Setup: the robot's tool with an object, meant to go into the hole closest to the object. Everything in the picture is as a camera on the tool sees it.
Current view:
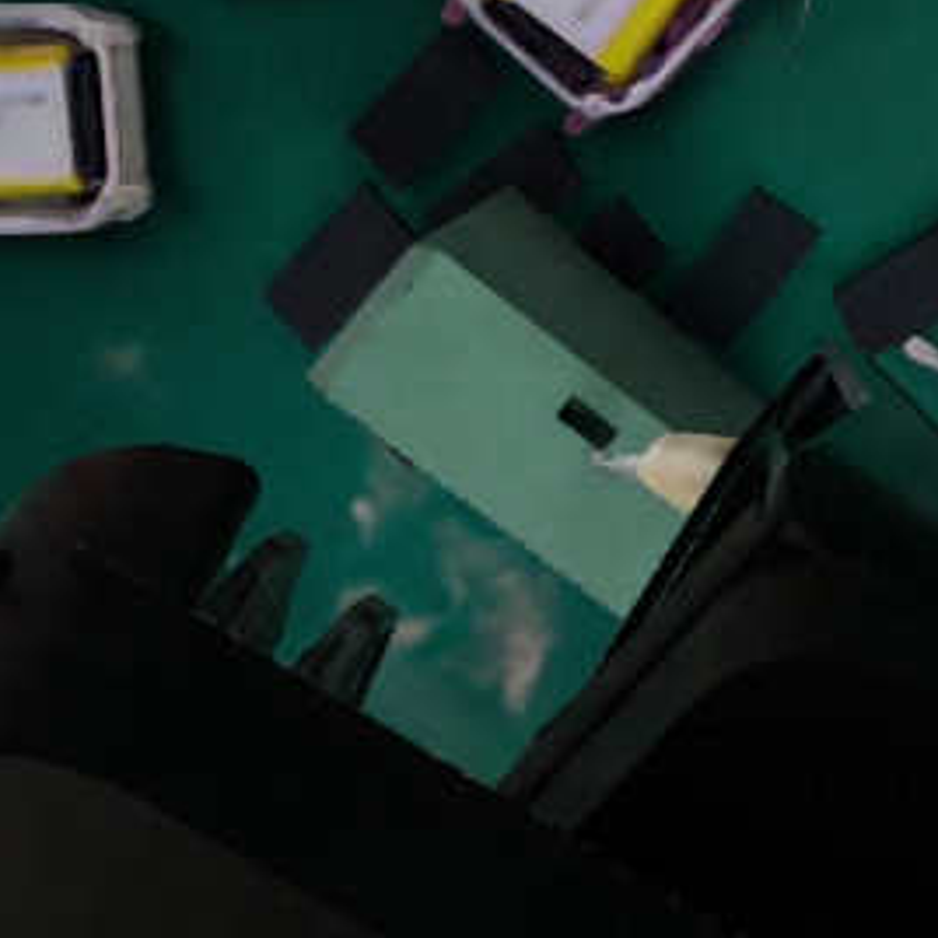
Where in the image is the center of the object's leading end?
(600, 462)
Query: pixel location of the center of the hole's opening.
(587, 423)
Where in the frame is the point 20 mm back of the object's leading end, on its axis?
(642, 470)
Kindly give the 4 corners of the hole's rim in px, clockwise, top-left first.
(572, 393), (620, 431), (603, 453), (555, 416)
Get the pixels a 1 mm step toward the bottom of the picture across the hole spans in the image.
8.6
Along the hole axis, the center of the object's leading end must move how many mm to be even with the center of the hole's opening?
Unclear when looking along the axis: about 0 to 22 mm. A side view would settle it.
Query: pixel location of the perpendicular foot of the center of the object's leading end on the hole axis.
(590, 424)
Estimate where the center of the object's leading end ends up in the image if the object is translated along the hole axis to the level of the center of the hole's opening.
(597, 460)
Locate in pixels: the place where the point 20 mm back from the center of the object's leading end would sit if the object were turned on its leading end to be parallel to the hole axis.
(635, 481)
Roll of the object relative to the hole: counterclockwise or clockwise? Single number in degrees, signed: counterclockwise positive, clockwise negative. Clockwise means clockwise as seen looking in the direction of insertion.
2.4
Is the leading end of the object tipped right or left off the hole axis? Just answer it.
left
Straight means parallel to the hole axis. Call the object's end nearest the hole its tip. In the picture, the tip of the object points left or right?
left
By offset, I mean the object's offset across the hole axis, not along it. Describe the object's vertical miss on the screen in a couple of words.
Too far down
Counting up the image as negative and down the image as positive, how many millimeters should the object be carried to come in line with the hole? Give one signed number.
-4.3 mm
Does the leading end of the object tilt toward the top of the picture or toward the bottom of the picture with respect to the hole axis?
down
